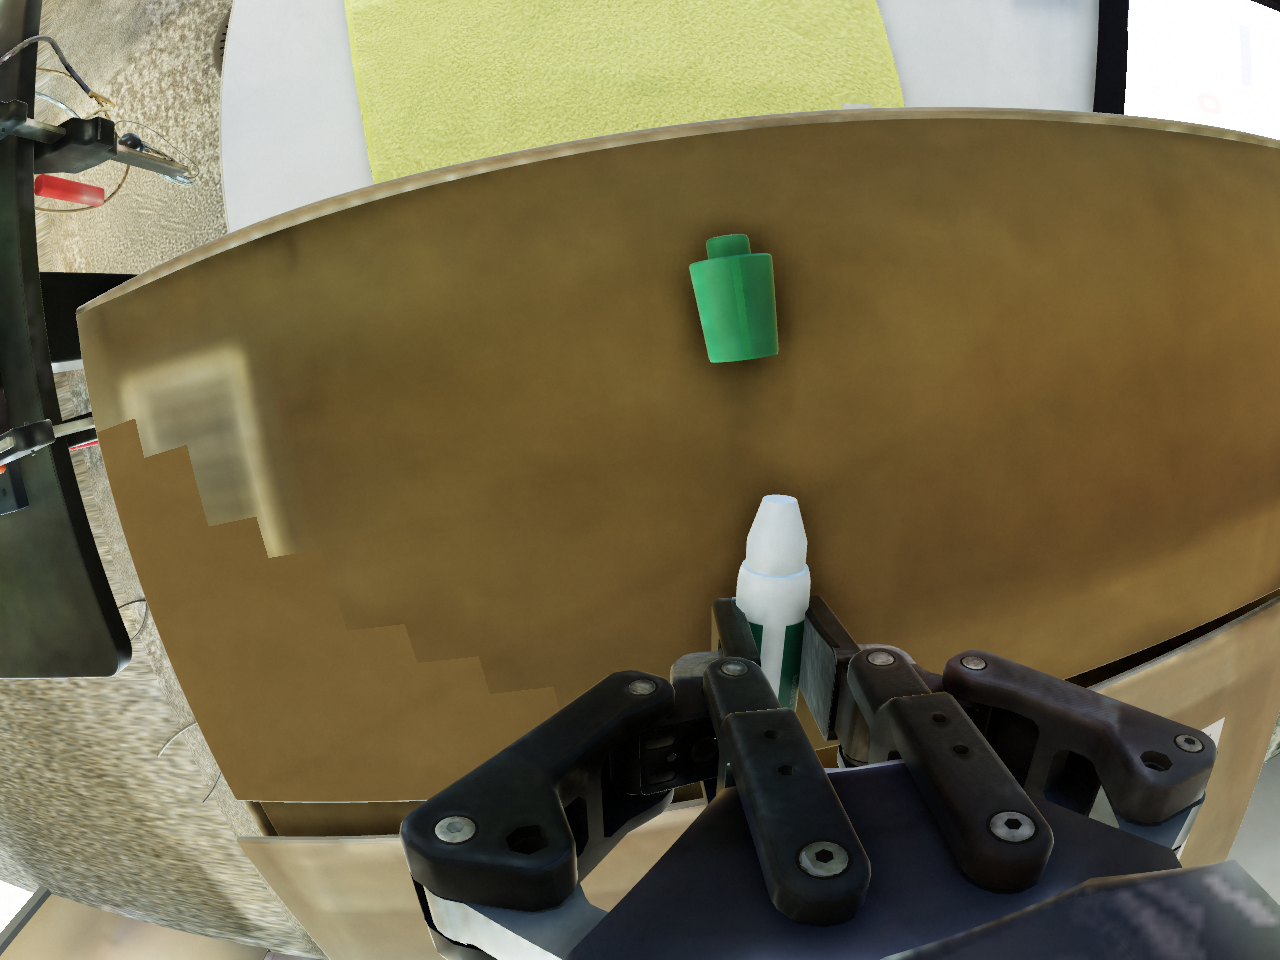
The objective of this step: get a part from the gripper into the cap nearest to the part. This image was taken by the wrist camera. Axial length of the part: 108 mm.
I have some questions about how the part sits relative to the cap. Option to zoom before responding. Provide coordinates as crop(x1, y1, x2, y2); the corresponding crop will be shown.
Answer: crop(450, 240, 930, 720)
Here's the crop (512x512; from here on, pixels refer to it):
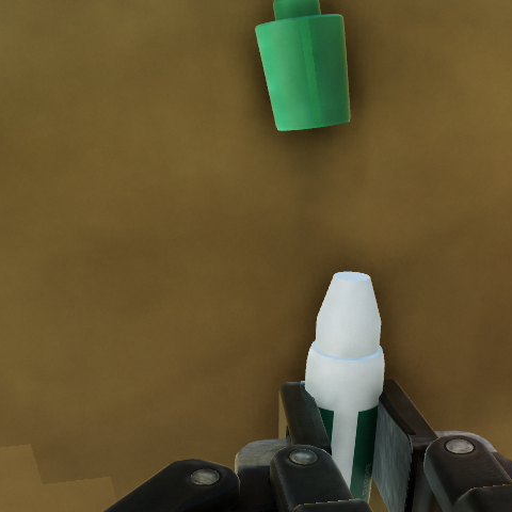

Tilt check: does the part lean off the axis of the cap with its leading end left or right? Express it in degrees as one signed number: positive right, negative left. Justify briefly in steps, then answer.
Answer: Leading end at [352, 276]
30 mm back along its center line: [342, 401]
If it were straight, that would be at [362, 399]
The difference has a component of 20.5 px left
At about 4.3 px/mm, that's 20.5 / 4.3 = 4.8 mm
Its rear end leans asin(4.8 / 30) = 9° that way, so its leading end points right
=> 9

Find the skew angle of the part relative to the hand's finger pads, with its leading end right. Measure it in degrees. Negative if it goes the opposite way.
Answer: 1

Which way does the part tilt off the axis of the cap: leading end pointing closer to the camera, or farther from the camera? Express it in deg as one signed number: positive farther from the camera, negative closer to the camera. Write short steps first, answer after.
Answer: Leading end at [352, 276]
30 mm back along its center line: [342, 401]
If it were straight, that would be at [362, 399]
The difference has a component of 1.9 px closer to the camera
At about 1.92 px/mm, that's 1.9 / 1.92 = 1.0 mm
Its rear end leans asin(1.0 / 30) = 2° that way, so its leading end points farther from the camera
=> 2

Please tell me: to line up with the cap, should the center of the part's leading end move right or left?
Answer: Left

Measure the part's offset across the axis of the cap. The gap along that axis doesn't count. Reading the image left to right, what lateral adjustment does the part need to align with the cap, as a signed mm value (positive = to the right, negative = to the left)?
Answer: -4.5 mm
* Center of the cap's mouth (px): [313, 125]
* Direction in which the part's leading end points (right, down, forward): [0.01, -0.97, -0.23]
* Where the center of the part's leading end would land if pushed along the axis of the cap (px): [334, 124]
